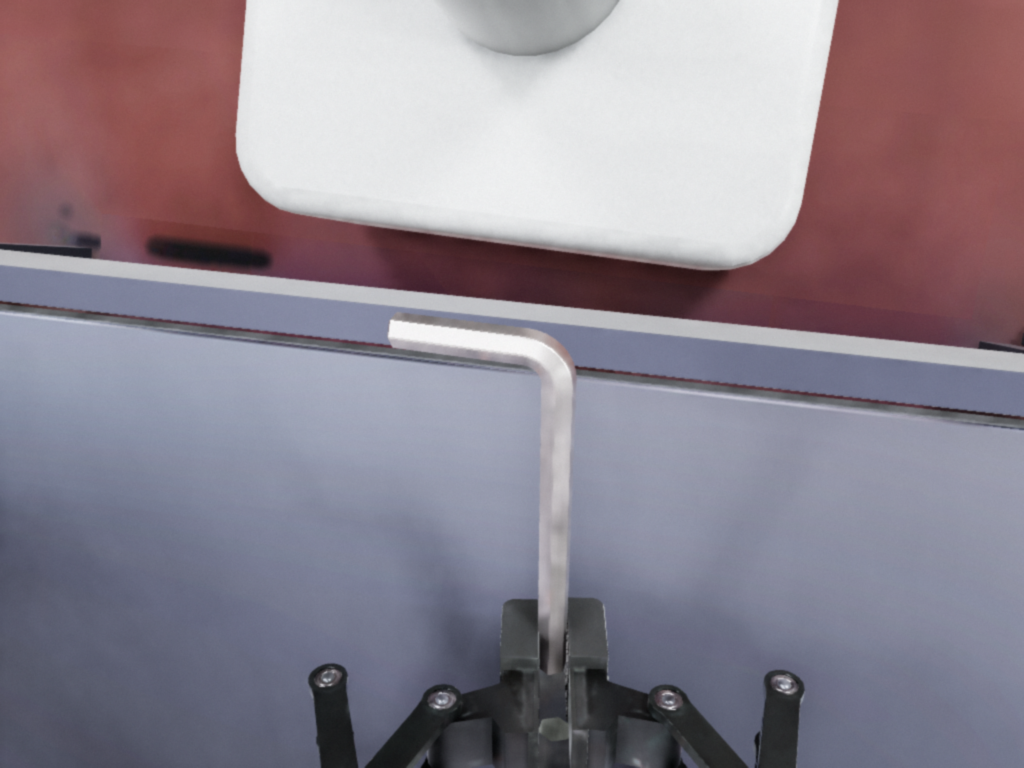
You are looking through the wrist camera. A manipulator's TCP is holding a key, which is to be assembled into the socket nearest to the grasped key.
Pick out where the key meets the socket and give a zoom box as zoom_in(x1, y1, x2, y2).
zoom_in(440, 520, 680, 760)
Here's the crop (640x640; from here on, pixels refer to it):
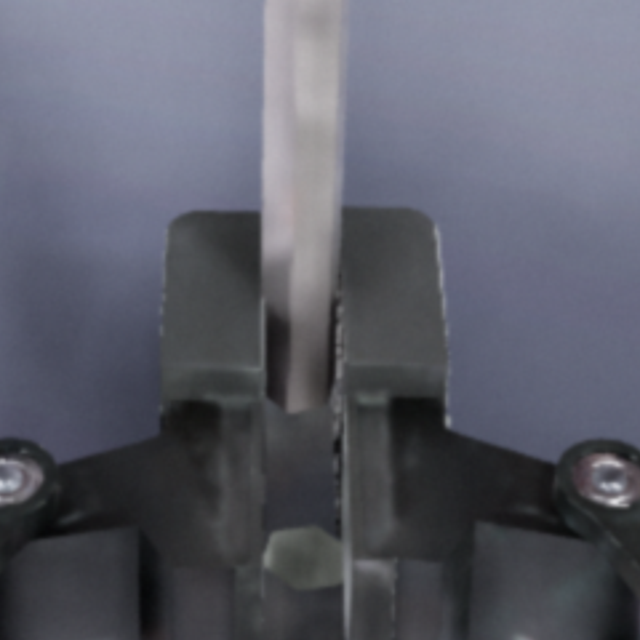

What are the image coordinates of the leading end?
(297, 385)

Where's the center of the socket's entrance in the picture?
(307, 557)

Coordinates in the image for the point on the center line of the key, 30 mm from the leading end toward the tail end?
(304, 106)

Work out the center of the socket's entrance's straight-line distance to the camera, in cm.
19.3 cm

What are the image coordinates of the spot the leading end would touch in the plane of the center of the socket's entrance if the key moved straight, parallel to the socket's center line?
(284, 513)

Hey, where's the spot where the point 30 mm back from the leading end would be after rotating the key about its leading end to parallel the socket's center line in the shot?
(331, 56)

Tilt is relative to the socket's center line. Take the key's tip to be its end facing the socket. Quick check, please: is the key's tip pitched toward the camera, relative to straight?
No

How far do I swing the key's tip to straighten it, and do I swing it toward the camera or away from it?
12°, toward the camera

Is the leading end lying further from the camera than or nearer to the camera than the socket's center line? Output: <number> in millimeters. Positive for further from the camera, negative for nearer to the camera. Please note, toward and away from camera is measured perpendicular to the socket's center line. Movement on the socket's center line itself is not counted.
5

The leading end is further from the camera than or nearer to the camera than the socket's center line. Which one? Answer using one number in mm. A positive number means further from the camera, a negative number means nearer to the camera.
5

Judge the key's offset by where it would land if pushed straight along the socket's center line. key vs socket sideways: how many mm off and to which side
2 mm, left
